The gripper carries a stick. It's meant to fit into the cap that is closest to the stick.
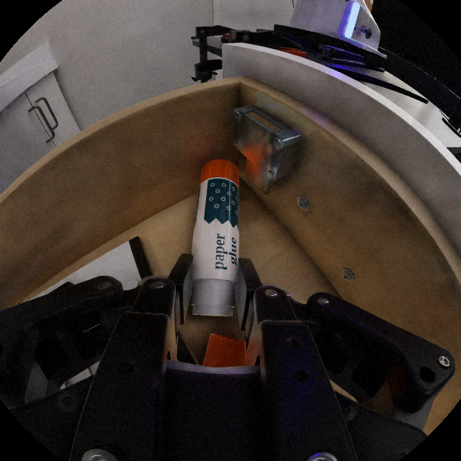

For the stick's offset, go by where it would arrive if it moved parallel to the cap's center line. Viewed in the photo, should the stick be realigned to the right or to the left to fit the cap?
Right
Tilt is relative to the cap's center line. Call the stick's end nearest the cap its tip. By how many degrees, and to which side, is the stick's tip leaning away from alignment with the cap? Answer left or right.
12.6 degrees, right
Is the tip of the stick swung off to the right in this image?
Yes.
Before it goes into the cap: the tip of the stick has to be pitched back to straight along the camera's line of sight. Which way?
Toward the lens
